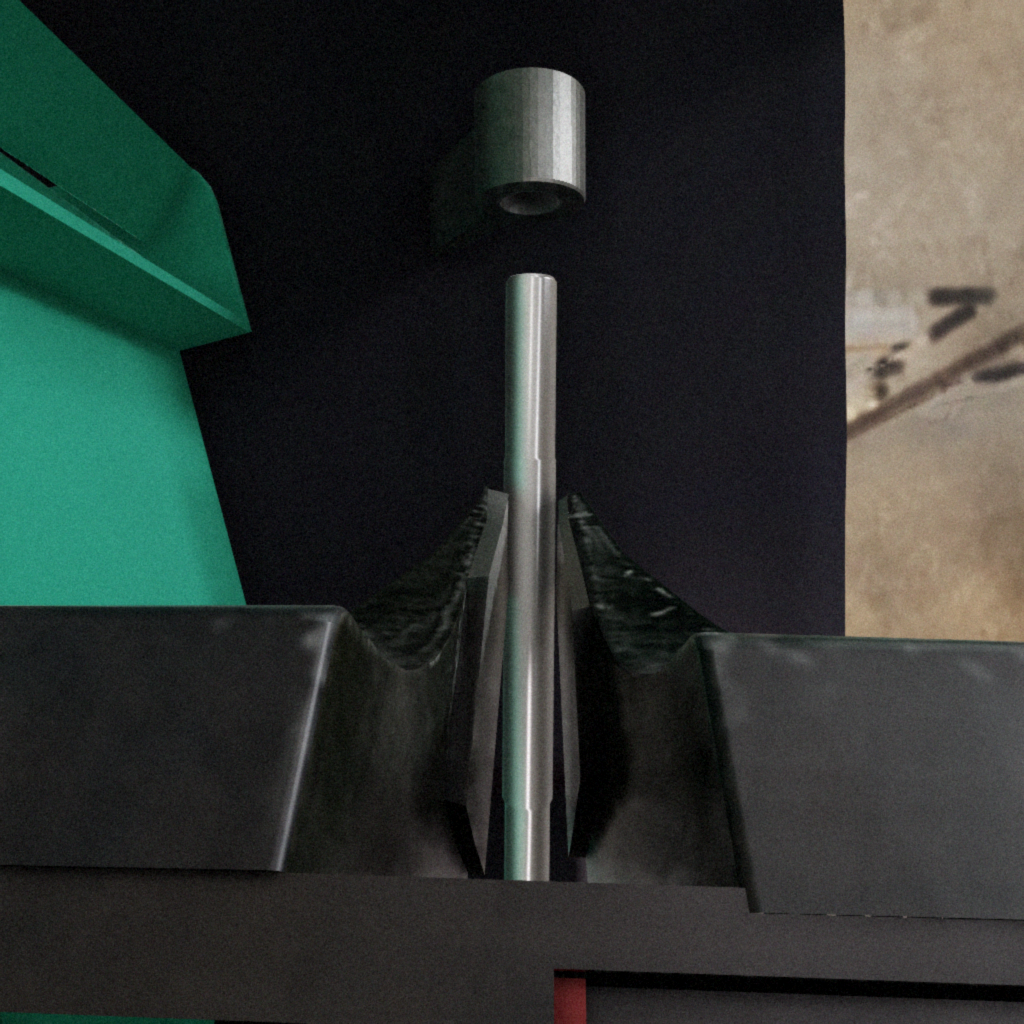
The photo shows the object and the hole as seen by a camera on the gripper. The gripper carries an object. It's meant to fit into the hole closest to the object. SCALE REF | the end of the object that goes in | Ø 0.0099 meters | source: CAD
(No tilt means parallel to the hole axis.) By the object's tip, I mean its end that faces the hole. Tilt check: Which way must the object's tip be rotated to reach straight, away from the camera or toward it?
The tip must be rotated 4° away from the camera.

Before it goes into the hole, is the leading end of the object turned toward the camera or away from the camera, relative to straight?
toward

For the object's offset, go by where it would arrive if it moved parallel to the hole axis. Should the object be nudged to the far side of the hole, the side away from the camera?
Yes
